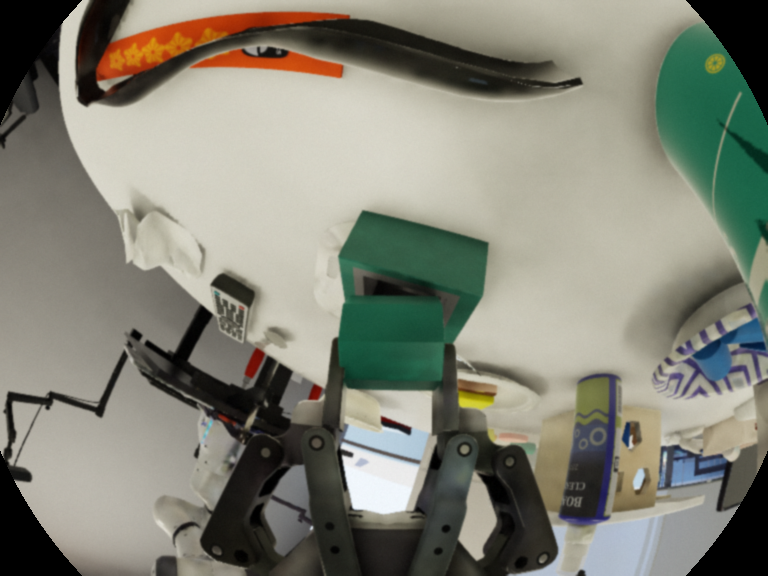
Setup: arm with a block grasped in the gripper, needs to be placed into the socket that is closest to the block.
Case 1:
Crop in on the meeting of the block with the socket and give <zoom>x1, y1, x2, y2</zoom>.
<zoom>260, 200, 490, 430</zoom>
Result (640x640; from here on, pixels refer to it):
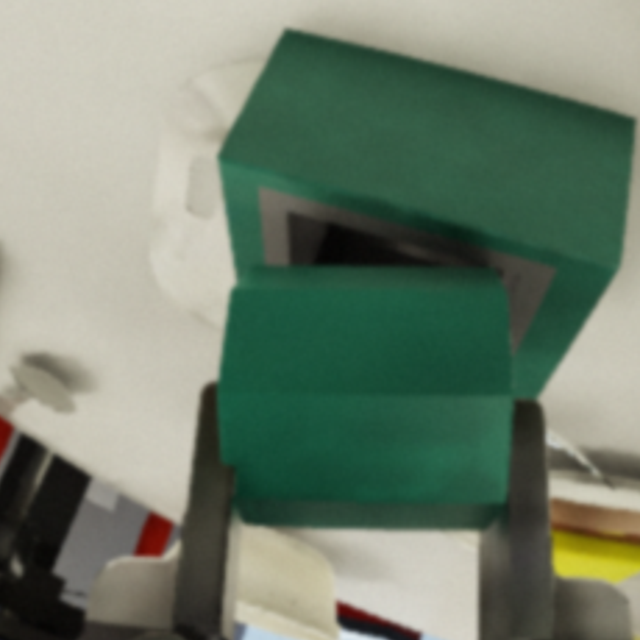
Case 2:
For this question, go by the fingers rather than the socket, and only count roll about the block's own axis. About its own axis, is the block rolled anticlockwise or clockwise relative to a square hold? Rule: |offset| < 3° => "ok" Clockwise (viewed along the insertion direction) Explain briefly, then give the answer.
Across its leading end, its midline runs from (257, 290) to (490, 292)
Square in the fingers, that would run from (256, 283) to (488, 299)
So it's rolled about 7° anticlockwise
=> anticlockwise
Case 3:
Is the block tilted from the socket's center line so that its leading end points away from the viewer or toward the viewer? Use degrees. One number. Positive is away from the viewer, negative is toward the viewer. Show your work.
If it were straight, the block would be seen about 61° from end-on
It's seen about 59° from end-on
Its rear end leans 61 - 59 = 2° toward the viewer, so its leading end points away from the viewer
=> +2
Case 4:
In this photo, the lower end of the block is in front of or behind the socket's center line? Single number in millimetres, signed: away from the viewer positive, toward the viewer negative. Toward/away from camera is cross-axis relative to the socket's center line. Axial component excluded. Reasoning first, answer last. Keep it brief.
Leading end at (373, 292), socket at (393, 300)
Gap along the axis ≈ 5.8 mm
Pushed straight in, it lands at (382, 264)
Its miss has a component of 31.6 px toward the viewer
Scale that way ≈ 2.8 px/mm
Offset = 31.6 / 2.8 = 11.3 mm
=> -11.3
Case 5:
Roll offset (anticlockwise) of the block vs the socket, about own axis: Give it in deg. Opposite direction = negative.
+5
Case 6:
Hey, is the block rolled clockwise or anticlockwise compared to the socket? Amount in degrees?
5° anticlockwise
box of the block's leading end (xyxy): [248, 260, 496, 320]
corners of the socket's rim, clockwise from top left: (286, 210), (522, 275), (478, 373), (292, 319)
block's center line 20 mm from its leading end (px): (369, 400)
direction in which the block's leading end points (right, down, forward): [0.05, -0.83, 0.56]
